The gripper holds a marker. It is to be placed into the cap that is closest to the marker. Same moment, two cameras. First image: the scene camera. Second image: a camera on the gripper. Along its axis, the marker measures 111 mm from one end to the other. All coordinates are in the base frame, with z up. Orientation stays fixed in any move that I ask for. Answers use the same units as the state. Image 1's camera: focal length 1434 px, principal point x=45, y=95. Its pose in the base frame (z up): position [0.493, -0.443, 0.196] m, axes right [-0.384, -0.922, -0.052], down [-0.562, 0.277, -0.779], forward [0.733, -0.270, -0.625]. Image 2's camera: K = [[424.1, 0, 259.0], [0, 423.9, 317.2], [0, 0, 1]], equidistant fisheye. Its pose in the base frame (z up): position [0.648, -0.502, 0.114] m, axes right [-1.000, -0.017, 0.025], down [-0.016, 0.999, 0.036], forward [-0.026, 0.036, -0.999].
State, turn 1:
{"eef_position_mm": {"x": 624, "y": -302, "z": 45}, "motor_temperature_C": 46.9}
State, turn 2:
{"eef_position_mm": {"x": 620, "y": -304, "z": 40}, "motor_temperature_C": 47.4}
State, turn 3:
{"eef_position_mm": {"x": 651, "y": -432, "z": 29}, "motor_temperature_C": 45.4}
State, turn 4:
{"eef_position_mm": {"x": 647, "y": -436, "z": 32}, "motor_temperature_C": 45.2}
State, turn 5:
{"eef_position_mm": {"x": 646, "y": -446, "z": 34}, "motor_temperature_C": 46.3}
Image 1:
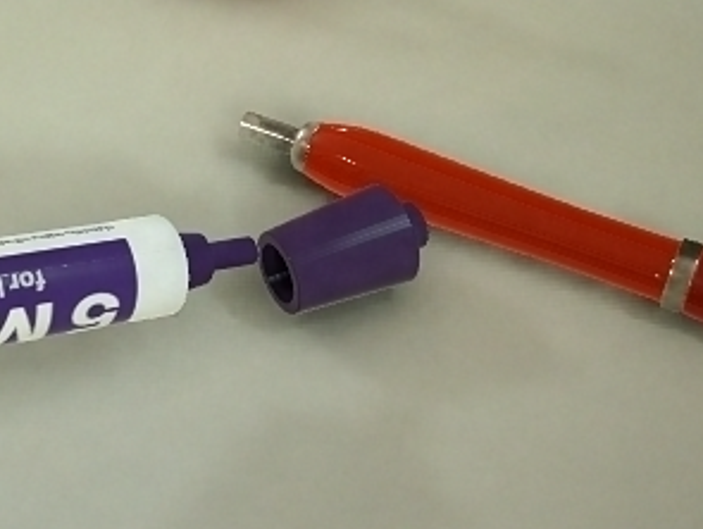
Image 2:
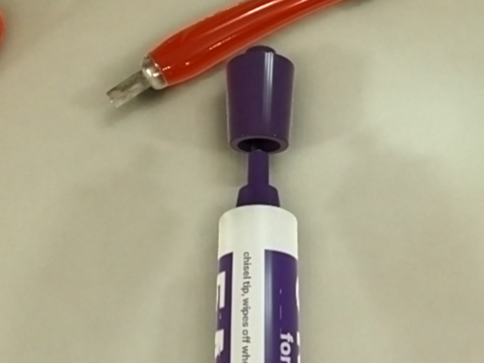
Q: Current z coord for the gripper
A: 34
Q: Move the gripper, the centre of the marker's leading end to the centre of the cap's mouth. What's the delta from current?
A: {"x": 0, "y": -4, "z": -8}
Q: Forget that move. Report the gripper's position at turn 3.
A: {"x": 651, "y": -432, "z": 29}
